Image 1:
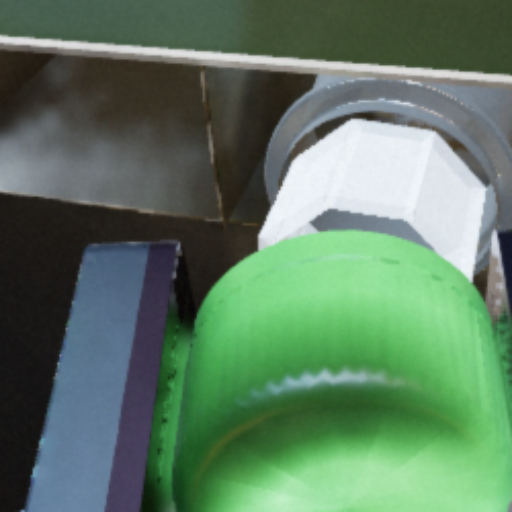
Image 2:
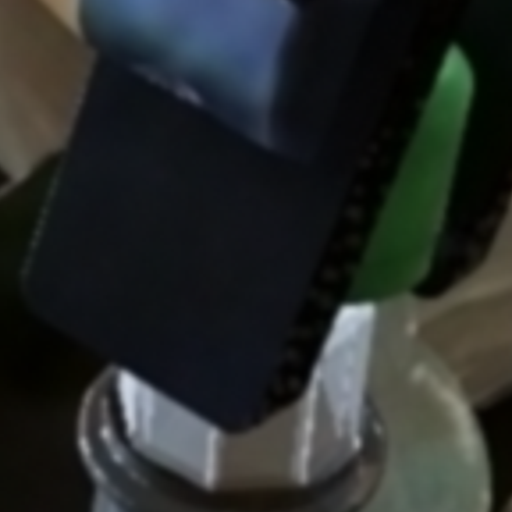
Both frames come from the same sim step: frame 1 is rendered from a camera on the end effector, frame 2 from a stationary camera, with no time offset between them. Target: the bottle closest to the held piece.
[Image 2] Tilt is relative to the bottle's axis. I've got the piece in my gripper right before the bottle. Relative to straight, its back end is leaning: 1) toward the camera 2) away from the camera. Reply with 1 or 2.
2

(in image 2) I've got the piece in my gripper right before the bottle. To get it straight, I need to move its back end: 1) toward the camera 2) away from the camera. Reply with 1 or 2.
1

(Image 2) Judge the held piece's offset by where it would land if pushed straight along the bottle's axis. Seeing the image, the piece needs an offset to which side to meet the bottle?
The left

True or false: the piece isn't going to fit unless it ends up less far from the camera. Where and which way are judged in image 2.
False

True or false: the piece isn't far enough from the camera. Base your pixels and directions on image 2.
True

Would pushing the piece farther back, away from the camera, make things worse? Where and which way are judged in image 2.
No

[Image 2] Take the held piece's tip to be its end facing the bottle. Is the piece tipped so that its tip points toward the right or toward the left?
Its tip points toward the left.
